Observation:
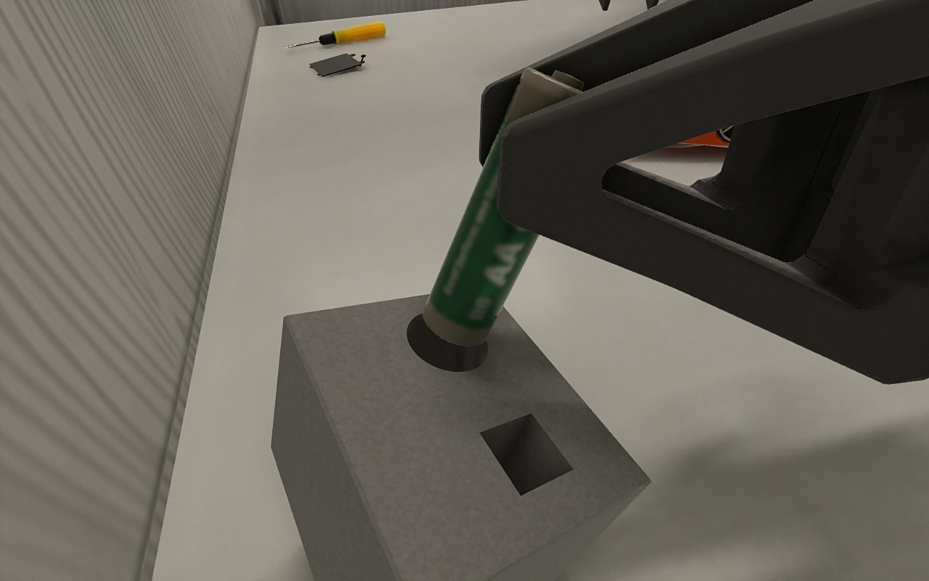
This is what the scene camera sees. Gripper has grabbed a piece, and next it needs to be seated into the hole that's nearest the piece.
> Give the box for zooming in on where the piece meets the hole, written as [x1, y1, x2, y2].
[330, 180, 570, 420]
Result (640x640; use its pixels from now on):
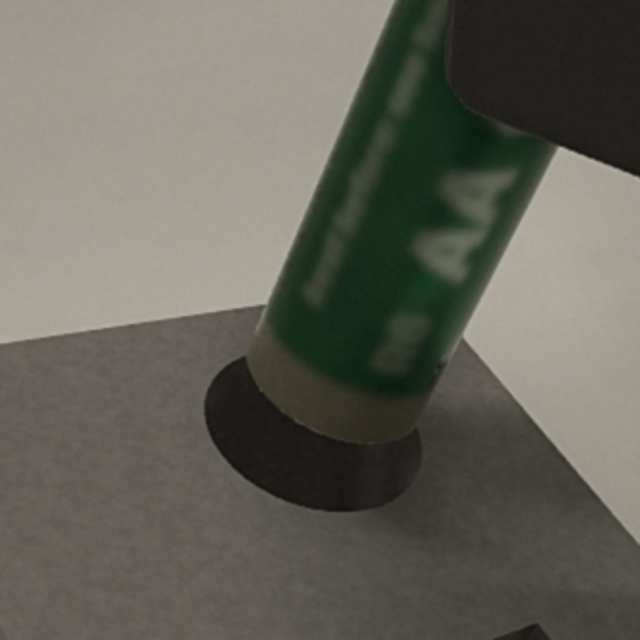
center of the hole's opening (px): [315, 425]
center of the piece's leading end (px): [330, 391]
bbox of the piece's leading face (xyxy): [243, 336, 414, 452]
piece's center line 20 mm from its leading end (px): [434, 165]
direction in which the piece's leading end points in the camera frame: [-0.37, 0.81, 0.44]
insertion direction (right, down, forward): [-0.29, 0.76, 0.58]
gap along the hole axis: 3.7 mm
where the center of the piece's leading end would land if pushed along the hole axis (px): [316, 425]
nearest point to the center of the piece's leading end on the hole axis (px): [328, 391]

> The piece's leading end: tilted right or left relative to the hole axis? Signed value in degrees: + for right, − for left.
-3

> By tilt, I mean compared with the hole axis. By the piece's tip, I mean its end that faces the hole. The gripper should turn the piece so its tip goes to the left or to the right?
So the tip goes to the right.

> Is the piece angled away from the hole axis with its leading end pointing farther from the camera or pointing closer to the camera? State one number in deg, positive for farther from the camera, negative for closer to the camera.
-9

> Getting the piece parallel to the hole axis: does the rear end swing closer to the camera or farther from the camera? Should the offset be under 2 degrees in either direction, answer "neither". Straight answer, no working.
closer
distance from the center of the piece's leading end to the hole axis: 0.2 mm
